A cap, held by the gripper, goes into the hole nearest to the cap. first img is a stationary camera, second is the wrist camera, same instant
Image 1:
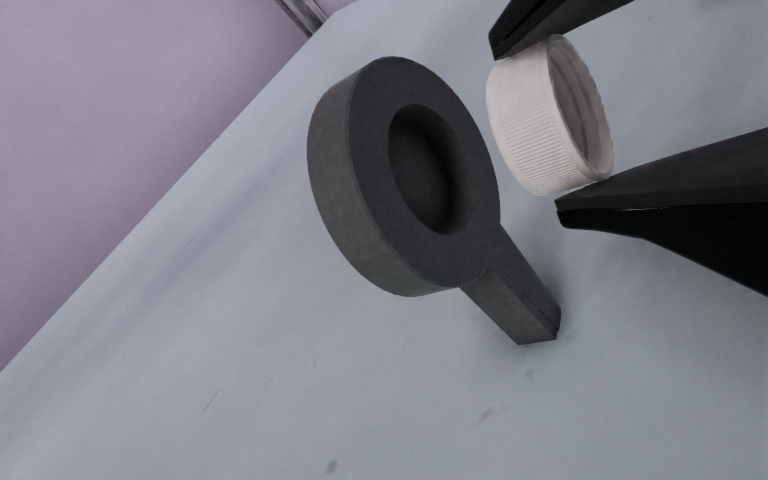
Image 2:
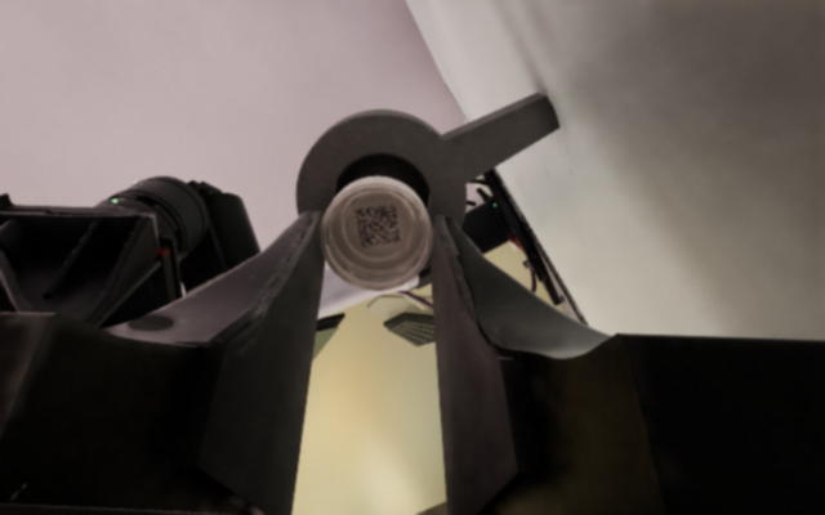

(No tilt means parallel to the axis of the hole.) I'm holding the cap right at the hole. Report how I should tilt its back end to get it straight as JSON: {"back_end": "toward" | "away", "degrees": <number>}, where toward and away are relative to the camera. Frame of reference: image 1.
{"back_end": "toward", "degrees": 3}
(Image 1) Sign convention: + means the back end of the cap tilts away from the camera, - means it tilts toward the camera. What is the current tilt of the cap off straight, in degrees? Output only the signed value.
+3
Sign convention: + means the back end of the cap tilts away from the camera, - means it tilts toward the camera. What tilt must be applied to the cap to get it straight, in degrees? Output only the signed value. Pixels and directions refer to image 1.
-3
